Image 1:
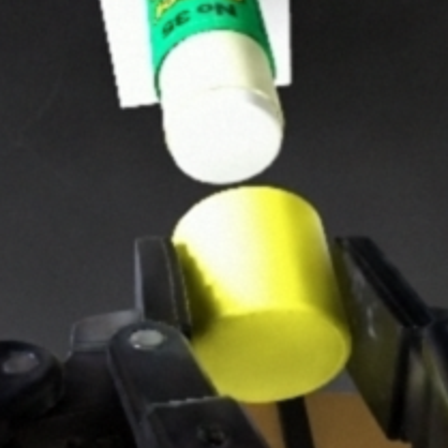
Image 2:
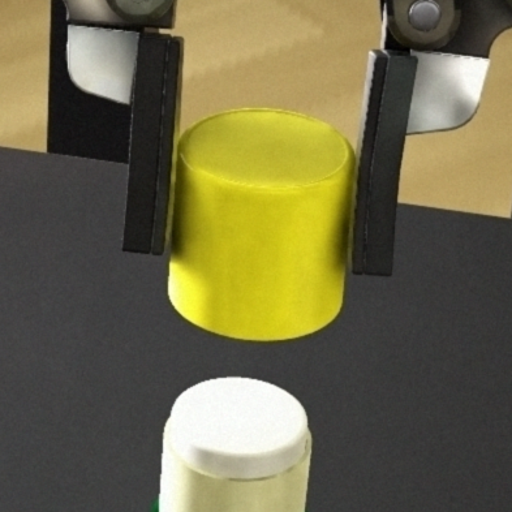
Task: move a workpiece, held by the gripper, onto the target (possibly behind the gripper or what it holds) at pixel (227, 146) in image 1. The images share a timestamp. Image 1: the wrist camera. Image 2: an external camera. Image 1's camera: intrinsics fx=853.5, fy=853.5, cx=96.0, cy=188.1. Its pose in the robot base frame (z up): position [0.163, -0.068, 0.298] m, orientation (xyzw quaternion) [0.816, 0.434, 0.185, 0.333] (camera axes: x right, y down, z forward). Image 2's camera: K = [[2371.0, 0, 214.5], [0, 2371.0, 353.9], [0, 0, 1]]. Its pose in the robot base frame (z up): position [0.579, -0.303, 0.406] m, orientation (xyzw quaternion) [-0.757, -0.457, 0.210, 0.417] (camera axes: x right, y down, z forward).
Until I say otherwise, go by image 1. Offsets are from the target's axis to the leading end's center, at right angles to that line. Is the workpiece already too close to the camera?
No

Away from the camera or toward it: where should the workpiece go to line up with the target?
Toward it
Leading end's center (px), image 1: (246, 240)
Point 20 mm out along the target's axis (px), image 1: (238, 210)
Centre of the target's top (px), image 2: (239, 414)
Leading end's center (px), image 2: (255, 294)
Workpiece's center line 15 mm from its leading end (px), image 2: (261, 219)
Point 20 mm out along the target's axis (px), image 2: (247, 322)
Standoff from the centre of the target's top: 27.0 mm
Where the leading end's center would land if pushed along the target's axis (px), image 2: (244, 419)
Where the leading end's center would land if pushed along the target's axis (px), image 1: (230, 151)

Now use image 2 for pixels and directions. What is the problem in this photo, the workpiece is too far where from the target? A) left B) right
B

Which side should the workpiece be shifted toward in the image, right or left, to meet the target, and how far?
Left, 0.9 mm
